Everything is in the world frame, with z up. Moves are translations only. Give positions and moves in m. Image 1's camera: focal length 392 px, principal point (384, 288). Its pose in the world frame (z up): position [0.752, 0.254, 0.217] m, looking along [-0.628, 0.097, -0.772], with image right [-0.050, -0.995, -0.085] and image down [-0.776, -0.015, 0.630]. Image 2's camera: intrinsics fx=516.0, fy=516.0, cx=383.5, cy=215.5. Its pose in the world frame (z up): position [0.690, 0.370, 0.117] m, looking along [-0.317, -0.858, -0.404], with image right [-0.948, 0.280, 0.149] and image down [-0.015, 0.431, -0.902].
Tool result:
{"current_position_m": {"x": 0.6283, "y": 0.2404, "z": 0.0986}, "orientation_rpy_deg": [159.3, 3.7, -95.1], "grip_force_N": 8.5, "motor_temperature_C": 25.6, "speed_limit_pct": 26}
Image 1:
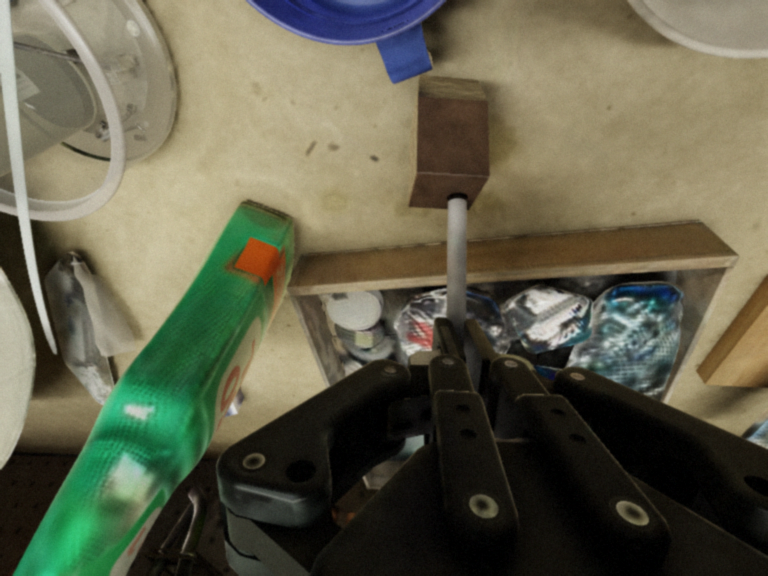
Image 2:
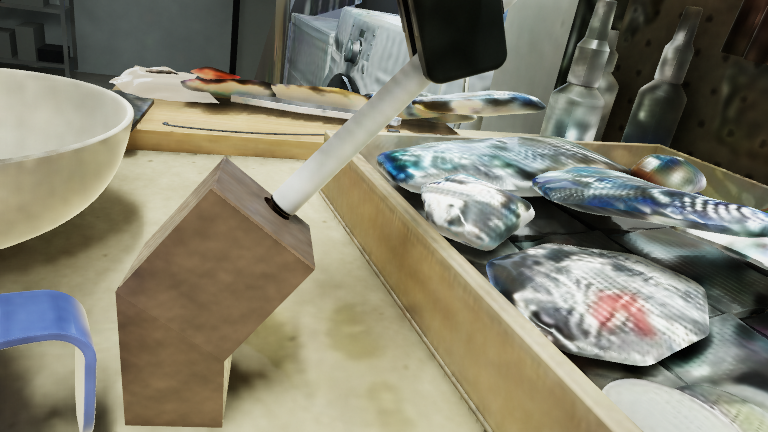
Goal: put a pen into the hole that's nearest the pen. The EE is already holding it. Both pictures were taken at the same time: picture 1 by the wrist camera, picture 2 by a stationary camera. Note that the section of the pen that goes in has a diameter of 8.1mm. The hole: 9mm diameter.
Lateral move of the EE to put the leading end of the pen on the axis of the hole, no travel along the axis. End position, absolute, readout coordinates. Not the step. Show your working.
Now at {"x": 0.6283, "y": 0.2404, "z": 0.0986}
Move by {"x": 0.0004, "y": 0.0000, "z": 0.0003}
x: 0.6283 + 0.0004 = 0.6287
y: 0.2404 + 0.0000 = 0.2404
z: 0.0986 + 0.0003 = 0.0989
=> {"x": 0.6287, "y": 0.2404, "z": 0.0989}

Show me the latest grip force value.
8.5 N
